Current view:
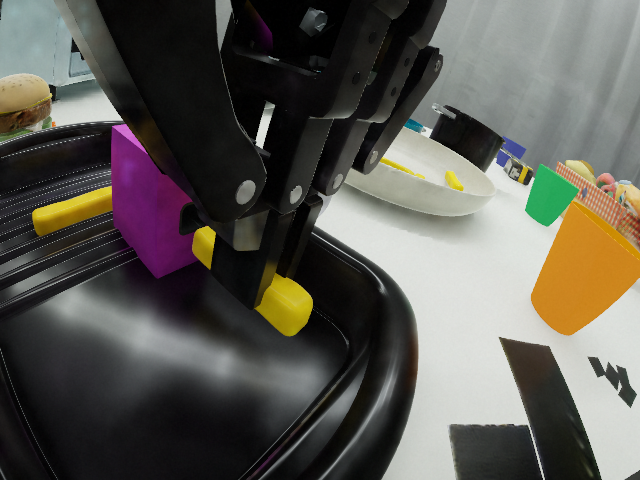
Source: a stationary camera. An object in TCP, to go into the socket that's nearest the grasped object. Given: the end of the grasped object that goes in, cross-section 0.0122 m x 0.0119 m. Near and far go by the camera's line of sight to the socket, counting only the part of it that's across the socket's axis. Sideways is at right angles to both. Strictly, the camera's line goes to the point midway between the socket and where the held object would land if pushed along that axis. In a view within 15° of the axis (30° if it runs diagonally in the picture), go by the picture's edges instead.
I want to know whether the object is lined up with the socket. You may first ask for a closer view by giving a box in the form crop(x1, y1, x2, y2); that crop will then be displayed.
crop(120, 160, 220, 260)
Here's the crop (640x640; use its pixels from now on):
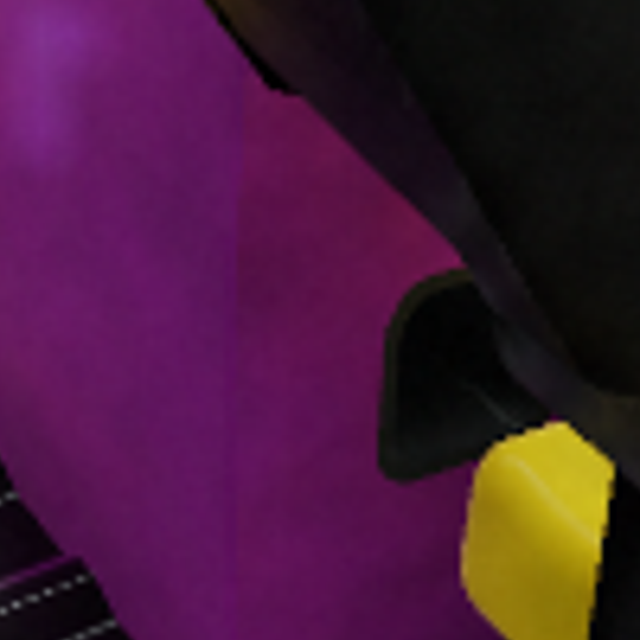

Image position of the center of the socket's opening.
[476, 365]

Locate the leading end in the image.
[516, 484]

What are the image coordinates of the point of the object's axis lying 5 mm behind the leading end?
[566, 527]

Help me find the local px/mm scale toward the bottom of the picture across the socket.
15.4

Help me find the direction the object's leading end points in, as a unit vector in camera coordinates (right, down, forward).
[-0.79, -0.51, 0.34]

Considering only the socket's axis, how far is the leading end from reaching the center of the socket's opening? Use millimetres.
9.8 mm

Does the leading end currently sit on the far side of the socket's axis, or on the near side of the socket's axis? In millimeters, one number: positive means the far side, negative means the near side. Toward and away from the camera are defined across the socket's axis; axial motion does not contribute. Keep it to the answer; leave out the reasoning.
-1.0

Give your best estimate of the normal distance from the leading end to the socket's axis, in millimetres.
4.2

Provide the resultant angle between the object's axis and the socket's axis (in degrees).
0
